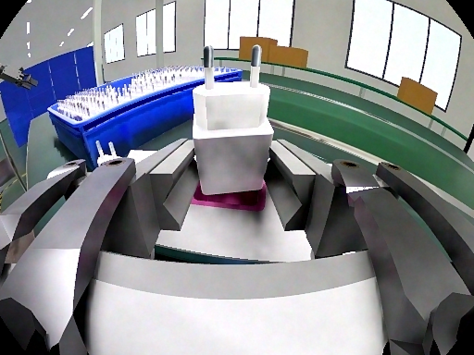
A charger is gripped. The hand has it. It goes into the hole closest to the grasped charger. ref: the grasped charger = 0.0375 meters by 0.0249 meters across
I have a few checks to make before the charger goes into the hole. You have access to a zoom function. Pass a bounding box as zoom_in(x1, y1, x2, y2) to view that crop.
zoom_in(80, 0, 330, 250)
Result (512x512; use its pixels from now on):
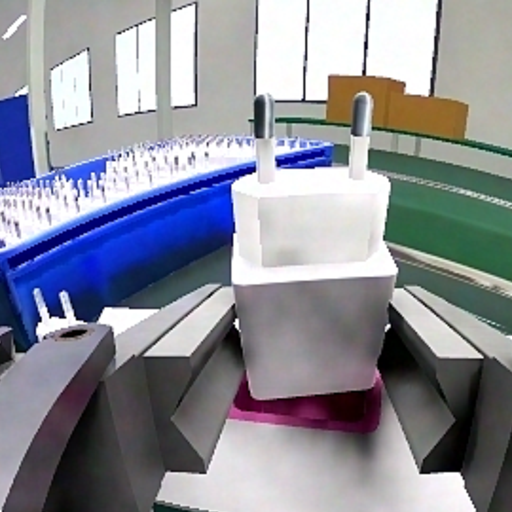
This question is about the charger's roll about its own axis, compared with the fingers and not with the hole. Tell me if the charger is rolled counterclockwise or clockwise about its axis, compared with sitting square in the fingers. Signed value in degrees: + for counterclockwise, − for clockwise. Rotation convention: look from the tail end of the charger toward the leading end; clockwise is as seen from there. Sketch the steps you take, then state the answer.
Across its leading end, its midline runs from (249, 370) to (367, 359)
Square in the fingers, that would run from (250, 363) to (368, 364)
So it's rolled about 8° counterclockwise
So: 8
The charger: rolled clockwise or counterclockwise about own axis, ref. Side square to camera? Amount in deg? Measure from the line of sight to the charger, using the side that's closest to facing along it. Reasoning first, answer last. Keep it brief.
Across its leading end, its midline runs from (249, 370) to (367, 359)
Square to the camera, that would run from (250, 363) to (368, 365)
So it's rolled about 8° counterclockwise
So: counterclockwise, 8°
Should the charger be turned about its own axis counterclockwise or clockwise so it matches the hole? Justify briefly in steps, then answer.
Across its leading end, its midline runs from (249, 370) to (367, 359)
Matched to the hole, that would run from (251, 357) to (368, 371)
So it's rolled about 16° counterclockwise
So: clockwise
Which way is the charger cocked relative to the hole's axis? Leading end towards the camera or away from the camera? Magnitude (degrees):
towards, 7°
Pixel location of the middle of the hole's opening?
(302, 375)
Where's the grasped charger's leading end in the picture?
(309, 364)
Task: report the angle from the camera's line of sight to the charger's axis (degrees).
41°
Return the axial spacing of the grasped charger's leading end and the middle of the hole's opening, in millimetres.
6.2 mm
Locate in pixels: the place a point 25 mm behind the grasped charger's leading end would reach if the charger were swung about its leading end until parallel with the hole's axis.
(302, 312)
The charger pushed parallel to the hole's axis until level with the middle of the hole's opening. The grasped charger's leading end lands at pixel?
(310, 374)
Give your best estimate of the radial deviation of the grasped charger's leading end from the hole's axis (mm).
2.6 mm
